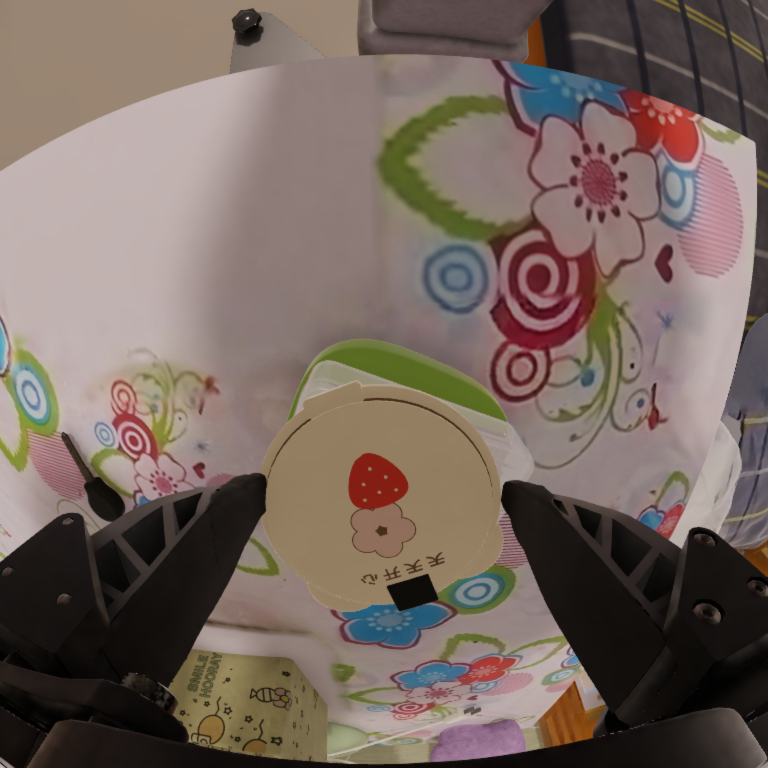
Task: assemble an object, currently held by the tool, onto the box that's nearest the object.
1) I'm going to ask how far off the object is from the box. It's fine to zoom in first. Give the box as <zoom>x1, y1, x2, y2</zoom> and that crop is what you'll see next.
<zoom>200, 250, 650, 700</zoom>
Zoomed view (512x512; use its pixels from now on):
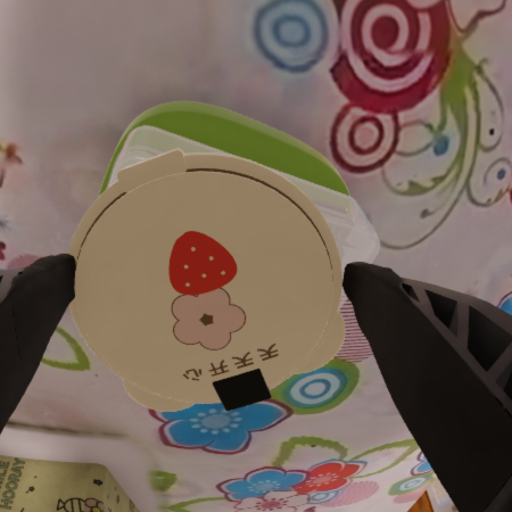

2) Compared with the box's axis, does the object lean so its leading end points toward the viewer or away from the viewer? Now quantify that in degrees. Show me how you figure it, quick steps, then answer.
If it were straight, the object would be seen about 43° from end-on
It's seen about 28° from end-on
Its tail end leans 43 - 28 = 15° toward the viewer, so its leading end points away from the viewer
Answer: 15 deg away
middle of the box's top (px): [230, 271]
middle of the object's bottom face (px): [208, 298]
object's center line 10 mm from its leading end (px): [208, 314]
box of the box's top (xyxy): [75, 145, 390, 353]
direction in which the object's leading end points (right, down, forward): [-0.01, -0.15, 0.99]
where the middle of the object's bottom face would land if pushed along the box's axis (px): [207, 272]
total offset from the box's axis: 7.2 mm
